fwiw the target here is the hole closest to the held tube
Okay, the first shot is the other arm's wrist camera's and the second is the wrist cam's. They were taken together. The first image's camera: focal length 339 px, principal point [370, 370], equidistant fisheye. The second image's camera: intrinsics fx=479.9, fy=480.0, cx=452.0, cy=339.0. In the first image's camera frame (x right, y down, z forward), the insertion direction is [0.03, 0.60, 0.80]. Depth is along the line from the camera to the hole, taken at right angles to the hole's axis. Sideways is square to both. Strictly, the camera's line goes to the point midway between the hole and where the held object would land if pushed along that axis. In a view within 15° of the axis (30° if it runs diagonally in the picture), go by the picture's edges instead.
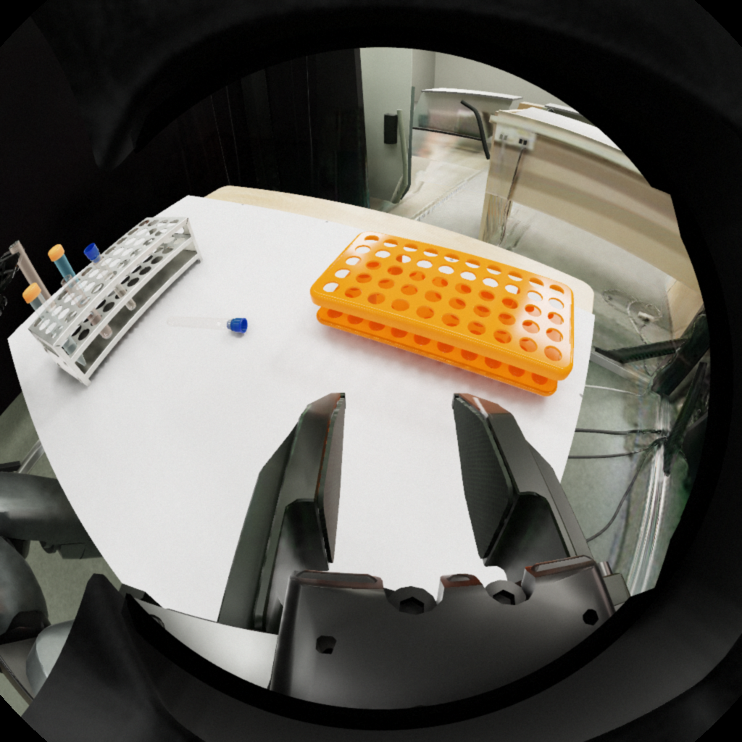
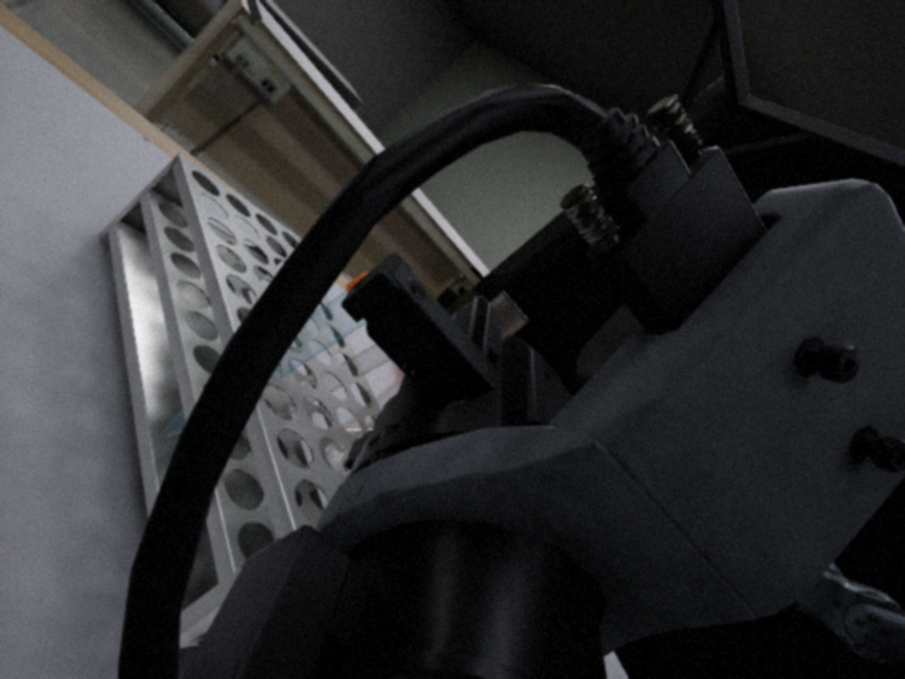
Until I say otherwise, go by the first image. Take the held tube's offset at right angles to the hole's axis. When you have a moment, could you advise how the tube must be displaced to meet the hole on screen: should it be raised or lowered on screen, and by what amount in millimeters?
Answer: Raised, 3 mm
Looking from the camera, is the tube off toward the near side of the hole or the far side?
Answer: Far side
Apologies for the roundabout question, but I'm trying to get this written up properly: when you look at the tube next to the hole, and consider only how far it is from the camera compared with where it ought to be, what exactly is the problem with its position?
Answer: It's too far from the camera
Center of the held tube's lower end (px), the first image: [53, 310]
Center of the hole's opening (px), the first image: [56, 310]
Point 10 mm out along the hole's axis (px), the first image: [52, 304]
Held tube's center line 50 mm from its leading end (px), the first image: [33, 278]
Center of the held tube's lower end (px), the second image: [333, 456]
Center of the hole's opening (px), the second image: [334, 455]
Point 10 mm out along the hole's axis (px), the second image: [351, 442]
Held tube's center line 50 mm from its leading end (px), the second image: [421, 384]
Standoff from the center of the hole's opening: 2 mm
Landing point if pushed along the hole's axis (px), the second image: [328, 459]
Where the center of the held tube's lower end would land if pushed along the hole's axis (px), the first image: [54, 311]
